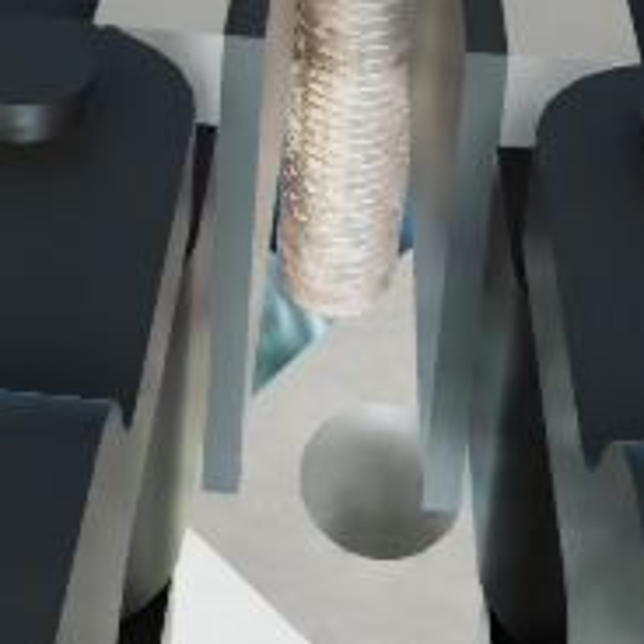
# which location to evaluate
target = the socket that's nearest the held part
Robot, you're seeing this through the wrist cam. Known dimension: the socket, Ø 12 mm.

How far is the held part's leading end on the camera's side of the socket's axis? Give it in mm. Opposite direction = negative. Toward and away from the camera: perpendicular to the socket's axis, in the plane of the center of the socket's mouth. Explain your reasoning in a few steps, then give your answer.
Leading end at (334, 272), socket at (381, 479)
Gap along the axis ≈ 23.8 mm
Pushed straight in, it lands at (315, 448)
Its miss has a component of 20.3 px further from the camera
Scale that way ≈ 12.87 px/mm
Offset = 20.3 / 12.87 = 1.6 mm
=> -1.6
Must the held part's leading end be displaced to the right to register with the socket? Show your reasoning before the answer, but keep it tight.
Leading end at (334, 272), socket at (381, 479)
Gap along the axis ≈ 23.8 mm
Pushed straight in, it lands at (315, 448)
Its miss has a component of 69.4 px to the left
Scale that way ≈ 13.75 px/mm
Offset = 69.4 / 13.75 = 5.0 mm
=> yes
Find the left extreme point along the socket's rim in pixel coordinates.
(299, 466)
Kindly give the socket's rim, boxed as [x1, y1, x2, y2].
[299, 404, 463, 559]
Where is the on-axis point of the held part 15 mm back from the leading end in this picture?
(347, 137)
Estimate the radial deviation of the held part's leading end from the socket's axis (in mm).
5.3
